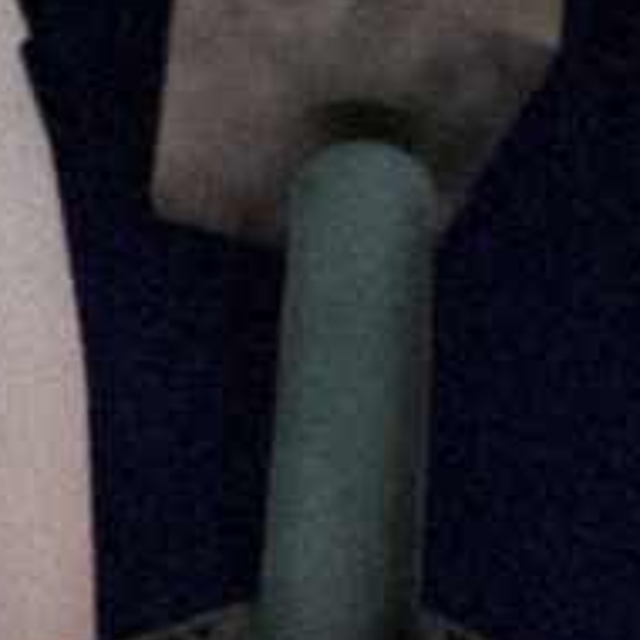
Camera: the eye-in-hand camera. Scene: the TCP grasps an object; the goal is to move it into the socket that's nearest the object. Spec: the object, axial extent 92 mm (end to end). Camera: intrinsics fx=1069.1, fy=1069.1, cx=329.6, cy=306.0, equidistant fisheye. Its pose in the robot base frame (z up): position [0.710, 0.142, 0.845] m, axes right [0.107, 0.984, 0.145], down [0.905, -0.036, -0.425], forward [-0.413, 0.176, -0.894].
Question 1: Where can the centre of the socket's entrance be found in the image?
(368, 143)
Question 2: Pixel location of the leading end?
(365, 161)
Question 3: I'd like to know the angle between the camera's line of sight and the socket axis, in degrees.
55°
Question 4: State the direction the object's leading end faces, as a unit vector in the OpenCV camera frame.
[0.07, -0.94, 0.34]
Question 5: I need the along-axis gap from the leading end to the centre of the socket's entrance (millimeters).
1 mm
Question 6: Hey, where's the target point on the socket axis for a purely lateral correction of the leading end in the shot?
(366, 152)
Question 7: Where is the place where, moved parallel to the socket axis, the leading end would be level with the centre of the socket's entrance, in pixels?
(366, 153)
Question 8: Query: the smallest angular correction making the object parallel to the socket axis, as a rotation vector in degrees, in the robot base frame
[-2, -6, -7]
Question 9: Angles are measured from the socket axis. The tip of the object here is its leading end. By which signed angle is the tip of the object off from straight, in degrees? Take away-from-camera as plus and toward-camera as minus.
-6°
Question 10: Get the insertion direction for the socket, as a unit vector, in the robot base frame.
[-0.96, 0.28, 0.00]
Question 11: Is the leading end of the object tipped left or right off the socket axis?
Left
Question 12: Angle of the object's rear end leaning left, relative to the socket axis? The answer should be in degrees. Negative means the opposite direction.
-7
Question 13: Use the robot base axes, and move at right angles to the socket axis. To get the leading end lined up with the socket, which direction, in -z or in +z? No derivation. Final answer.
+z
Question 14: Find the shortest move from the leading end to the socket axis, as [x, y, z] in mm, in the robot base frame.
[-0.1, -0.2, 2.2]
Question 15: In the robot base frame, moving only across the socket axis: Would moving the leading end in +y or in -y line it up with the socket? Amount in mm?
0 mm
